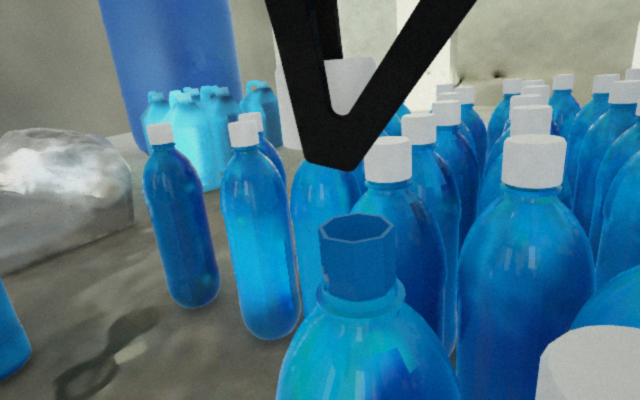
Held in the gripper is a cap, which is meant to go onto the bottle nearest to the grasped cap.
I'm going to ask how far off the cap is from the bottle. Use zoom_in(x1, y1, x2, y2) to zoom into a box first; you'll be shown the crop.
zoom_in(240, 30, 490, 280)
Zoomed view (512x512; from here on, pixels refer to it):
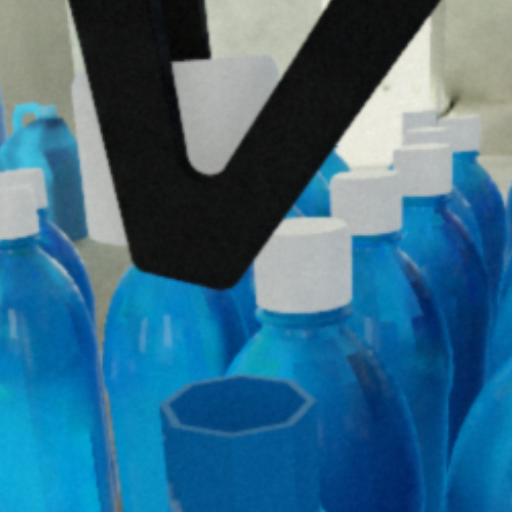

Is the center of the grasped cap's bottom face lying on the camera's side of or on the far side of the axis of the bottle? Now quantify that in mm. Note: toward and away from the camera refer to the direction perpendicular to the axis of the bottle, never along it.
6 mm to the far side

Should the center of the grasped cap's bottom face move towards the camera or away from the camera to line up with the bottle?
towards

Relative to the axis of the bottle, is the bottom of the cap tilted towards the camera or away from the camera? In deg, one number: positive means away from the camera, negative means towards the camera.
0

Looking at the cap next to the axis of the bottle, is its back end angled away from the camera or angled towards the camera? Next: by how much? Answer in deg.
0°

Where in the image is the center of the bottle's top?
(236, 402)

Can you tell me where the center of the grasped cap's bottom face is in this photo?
(185, 224)

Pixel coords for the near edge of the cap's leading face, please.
(184, 245)

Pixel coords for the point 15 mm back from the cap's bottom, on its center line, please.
(178, 126)

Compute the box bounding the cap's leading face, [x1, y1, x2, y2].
[88, 207, 283, 246]

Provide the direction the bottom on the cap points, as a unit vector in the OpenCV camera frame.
[0.08, 0.94, 0.33]

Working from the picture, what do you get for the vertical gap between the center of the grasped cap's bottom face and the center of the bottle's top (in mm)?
29

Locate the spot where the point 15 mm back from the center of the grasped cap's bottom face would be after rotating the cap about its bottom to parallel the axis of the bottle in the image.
(177, 126)

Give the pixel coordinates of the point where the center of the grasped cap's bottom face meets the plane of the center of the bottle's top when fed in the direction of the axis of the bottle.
(199, 391)
